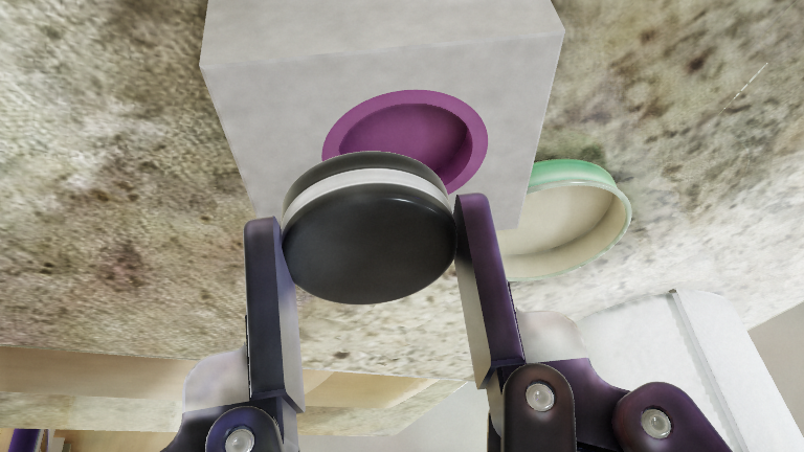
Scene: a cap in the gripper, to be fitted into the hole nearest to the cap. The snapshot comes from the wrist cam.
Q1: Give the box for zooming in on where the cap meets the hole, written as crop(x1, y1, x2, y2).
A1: crop(120, 0, 520, 400)
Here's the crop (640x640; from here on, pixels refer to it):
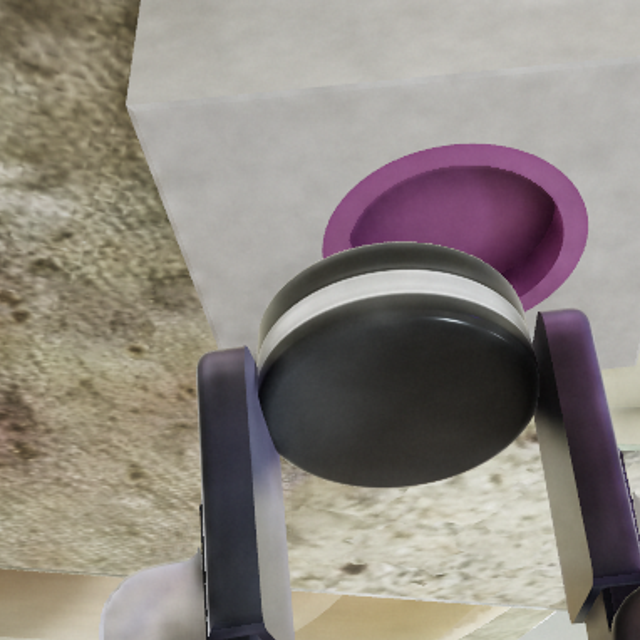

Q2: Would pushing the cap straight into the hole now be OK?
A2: Not yet. Swing the cap's back end 3.5 degrees further from the camera, pivoting on its leading end. Move the cap 12.8 mm to the right and 19.7 mm further from the camera. Then push it straight in.

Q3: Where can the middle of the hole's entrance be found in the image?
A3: (456, 249)

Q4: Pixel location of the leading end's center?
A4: (393, 339)

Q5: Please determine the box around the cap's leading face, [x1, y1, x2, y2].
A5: [258, 239, 523, 419]

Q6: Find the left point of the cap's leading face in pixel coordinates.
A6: (261, 359)

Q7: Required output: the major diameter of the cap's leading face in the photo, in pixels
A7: 267

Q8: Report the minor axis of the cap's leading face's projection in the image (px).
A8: 178

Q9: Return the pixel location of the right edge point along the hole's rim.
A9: (563, 233)

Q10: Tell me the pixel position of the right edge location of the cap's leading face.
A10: (524, 319)

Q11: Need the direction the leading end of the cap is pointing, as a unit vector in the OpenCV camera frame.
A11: [-0.13, -0.76, 0.64]

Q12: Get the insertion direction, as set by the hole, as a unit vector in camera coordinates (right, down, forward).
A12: [-0.12, -0.80, 0.59]

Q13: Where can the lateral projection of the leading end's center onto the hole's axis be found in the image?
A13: (483, 399)

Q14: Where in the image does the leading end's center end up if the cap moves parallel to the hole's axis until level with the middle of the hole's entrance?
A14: (375, 181)
